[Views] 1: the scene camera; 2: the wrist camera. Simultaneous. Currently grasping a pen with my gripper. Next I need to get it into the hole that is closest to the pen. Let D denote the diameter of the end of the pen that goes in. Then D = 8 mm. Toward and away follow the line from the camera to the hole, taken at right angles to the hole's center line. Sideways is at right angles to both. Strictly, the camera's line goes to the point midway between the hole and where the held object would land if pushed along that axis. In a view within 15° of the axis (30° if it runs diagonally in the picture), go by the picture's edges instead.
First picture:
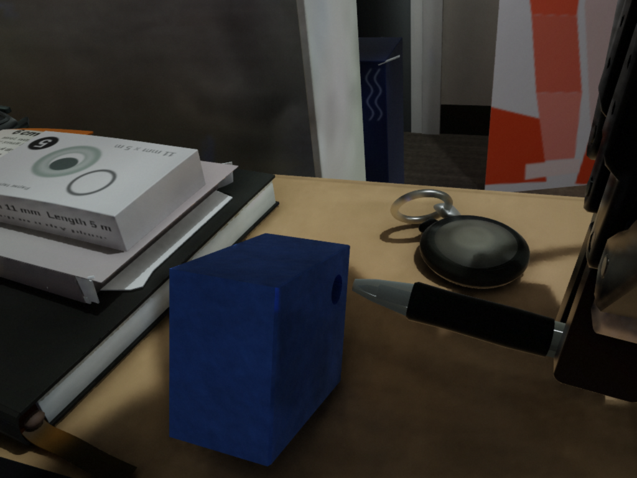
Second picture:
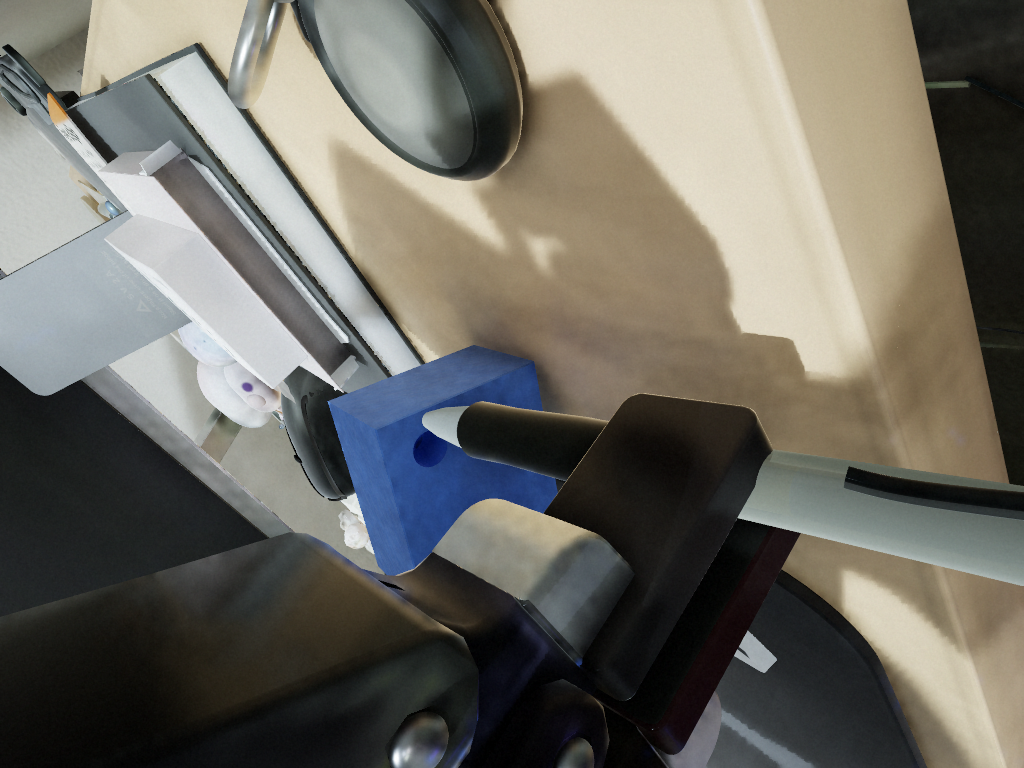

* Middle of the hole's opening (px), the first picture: (336, 289)
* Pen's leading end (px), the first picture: (353, 284)
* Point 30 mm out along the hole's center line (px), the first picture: (442, 307)
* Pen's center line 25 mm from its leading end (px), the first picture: (437, 307)
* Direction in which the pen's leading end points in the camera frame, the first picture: [-0.94, -0.24, 0.24]
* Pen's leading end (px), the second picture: (428, 420)
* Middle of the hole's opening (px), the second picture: (430, 448)
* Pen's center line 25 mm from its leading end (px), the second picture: (503, 434)
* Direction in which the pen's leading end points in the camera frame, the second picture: [-0.66, -0.07, 0.75]
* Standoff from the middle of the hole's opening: 2.5 mm
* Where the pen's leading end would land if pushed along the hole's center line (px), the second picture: (423, 417)
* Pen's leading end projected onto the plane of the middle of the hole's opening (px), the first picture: (345, 283)

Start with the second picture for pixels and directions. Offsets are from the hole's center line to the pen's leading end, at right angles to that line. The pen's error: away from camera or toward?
Toward the camera.

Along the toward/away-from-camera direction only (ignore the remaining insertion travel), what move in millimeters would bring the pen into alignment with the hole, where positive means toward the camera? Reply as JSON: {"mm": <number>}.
{"mm": -5.6}

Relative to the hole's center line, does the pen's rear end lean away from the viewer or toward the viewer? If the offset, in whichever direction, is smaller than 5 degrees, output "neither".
neither

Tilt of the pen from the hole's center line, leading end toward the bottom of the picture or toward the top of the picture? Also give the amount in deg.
Down, 9 degrees

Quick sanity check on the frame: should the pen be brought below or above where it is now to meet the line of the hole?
Below

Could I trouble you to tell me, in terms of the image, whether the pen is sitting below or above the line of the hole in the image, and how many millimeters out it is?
Above, 5.4 mm

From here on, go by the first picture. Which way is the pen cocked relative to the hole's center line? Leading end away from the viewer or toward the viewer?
Toward

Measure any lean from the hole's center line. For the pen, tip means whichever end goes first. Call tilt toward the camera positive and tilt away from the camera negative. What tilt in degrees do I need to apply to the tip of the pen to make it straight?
-7°
